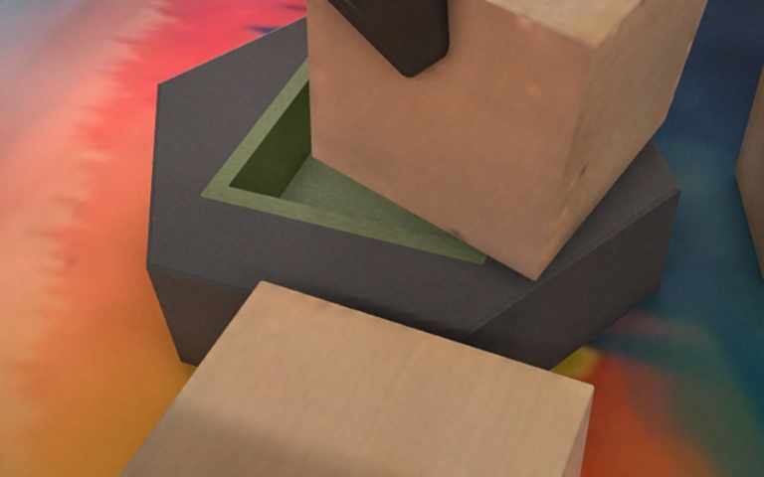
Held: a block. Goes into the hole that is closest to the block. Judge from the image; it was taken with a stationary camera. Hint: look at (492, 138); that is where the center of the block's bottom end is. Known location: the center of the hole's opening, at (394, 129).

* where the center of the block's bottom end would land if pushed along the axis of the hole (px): (492, 154)
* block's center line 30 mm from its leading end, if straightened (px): (495, 23)

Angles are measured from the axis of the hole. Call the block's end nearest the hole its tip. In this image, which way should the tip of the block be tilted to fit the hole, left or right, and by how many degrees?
Right, 6 degrees

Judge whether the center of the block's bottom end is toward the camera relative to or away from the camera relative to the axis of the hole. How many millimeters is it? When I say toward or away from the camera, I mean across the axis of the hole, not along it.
toward, 10 mm

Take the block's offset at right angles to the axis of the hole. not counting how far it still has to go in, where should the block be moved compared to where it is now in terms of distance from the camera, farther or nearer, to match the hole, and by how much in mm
farther, 10 mm

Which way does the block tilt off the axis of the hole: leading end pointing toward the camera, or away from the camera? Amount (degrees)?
away, 4°

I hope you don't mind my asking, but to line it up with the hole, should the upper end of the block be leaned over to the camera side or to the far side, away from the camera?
Far side
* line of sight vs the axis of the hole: 52°
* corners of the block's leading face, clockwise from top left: (310, 157), (460, 26), (665, 120), (534, 282)
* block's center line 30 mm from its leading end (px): (511, 30)

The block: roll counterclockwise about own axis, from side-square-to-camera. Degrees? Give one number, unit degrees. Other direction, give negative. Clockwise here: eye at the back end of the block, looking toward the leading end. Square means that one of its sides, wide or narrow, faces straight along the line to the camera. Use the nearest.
-25
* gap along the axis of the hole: 5 mm
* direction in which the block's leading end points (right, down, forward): [-0.03, 0.65, 0.76]

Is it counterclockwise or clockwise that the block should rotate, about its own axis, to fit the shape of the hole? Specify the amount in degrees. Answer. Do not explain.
counterclockwise, 14°

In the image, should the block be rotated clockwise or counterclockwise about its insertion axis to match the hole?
counterclockwise
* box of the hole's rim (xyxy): [227, 42, 546, 243]
